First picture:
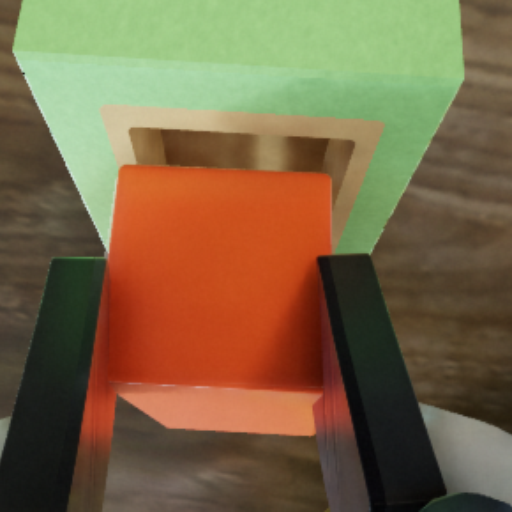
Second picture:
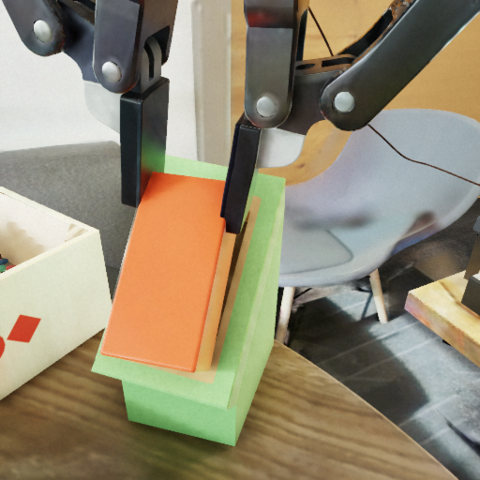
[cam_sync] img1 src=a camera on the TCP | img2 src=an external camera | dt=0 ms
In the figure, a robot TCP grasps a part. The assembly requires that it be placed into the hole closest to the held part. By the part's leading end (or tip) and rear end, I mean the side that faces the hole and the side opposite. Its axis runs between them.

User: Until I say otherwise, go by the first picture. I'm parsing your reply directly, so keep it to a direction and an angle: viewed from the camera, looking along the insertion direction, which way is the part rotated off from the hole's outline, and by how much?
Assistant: counterclockwise 4°

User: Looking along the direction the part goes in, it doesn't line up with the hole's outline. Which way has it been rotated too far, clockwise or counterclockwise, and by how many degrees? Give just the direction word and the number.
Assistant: counterclockwise 4

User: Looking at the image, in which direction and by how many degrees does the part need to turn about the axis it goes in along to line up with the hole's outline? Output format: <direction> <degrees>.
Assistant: clockwise 4

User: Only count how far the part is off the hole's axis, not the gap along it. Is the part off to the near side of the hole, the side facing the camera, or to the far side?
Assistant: far

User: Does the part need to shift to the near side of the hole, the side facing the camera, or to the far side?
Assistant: near
